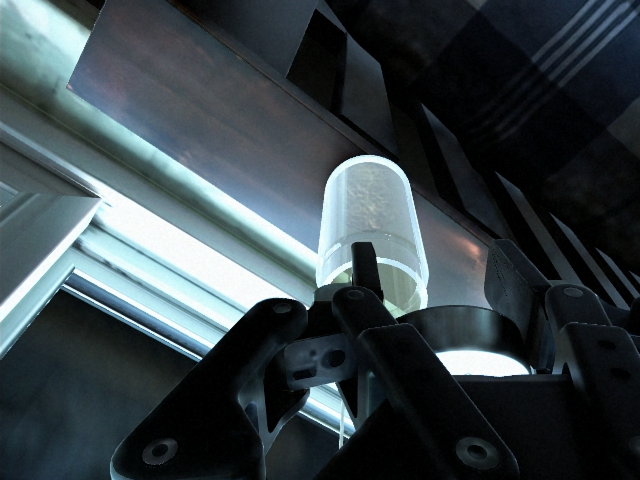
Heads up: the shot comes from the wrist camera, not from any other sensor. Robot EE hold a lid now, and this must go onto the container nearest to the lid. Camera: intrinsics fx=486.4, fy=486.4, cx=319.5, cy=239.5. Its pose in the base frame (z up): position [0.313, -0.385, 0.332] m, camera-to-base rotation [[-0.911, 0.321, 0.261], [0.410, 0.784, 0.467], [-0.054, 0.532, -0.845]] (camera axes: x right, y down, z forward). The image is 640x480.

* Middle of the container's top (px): (373, 301)
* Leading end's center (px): (443, 344)
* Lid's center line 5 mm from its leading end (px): (446, 360)
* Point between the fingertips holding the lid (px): (427, 266)
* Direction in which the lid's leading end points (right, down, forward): [0.02, -0.75, 0.66]
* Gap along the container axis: 0.0267 m
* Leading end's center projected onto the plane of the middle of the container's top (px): (431, 290)
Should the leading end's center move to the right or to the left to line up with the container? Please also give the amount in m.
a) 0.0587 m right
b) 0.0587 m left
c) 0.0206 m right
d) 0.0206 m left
d
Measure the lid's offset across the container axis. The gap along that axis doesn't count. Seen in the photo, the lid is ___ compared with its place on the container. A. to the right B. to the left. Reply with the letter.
A
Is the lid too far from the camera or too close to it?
Too close to the camera, by 2.0 mm.
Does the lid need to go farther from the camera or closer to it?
Farther from the camera, by 2.0 mm.
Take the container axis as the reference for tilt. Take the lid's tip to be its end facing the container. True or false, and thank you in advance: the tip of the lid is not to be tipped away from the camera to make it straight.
False
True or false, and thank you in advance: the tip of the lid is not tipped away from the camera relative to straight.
True
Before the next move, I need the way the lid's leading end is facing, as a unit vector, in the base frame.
[-0.08, -0.27, -0.96]
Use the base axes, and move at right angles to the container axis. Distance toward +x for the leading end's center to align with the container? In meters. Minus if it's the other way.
0.0206
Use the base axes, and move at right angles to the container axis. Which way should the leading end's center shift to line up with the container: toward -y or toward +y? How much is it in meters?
0.0027 m -y
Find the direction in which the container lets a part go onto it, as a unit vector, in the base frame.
[0.00, 0.00, -1.00]
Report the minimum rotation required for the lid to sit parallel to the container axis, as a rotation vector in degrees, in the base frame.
[16, -5, 0]
